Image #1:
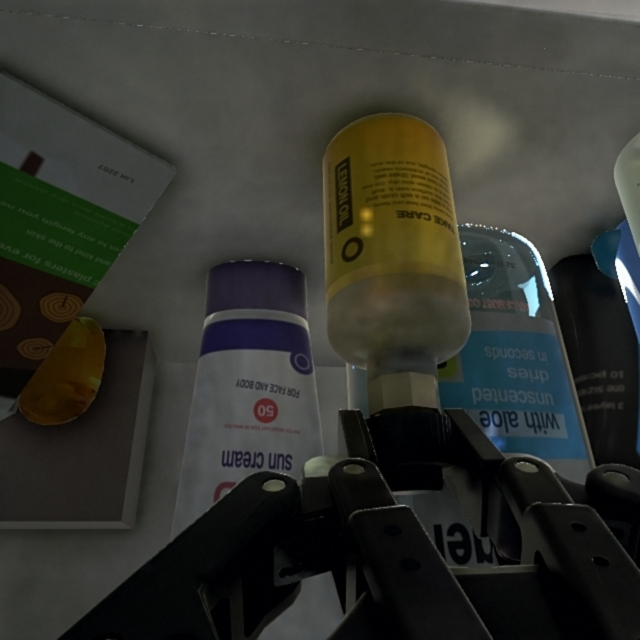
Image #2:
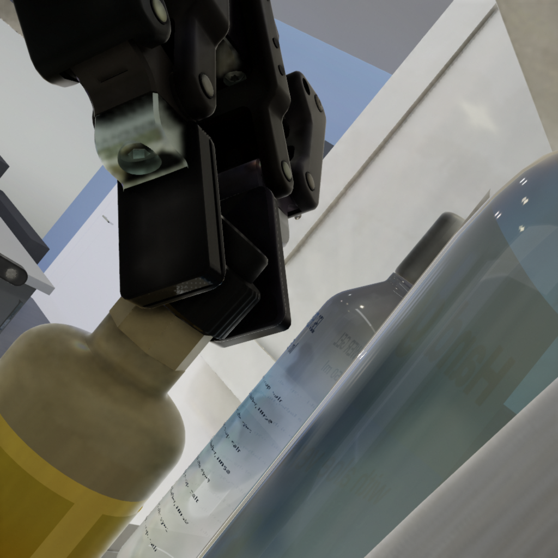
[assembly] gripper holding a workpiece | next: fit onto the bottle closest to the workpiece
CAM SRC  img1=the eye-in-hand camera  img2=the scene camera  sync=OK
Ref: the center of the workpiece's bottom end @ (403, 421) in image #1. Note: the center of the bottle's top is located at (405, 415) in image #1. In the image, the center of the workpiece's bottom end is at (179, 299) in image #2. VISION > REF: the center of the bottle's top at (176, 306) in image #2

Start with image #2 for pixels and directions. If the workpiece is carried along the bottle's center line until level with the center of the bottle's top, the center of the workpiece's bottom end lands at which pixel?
(174, 305)

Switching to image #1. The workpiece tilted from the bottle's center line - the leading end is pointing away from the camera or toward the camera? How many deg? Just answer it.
3° toward

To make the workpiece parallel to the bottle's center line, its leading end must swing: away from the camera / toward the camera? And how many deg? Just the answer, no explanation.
3° away

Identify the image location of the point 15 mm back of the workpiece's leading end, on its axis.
(408, 472)

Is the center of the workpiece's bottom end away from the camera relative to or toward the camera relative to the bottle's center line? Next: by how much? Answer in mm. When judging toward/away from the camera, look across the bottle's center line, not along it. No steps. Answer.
0.2 mm toward

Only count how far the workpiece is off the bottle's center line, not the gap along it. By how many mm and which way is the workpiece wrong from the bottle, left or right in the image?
0.7 mm left

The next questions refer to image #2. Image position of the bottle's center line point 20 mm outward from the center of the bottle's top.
(231, 239)

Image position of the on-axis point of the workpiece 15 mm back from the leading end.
(223, 251)

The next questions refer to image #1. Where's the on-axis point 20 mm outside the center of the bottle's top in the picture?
(411, 483)

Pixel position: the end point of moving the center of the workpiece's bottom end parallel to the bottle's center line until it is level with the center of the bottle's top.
(403, 415)

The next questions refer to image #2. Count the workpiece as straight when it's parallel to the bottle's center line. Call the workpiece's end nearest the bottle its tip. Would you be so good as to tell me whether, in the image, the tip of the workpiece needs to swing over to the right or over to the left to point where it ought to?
It needs to swing 3° over to the right.

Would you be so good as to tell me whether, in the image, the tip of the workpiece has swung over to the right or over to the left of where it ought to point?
It has swung 3° over to the left.

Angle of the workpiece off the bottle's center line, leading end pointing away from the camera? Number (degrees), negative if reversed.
1
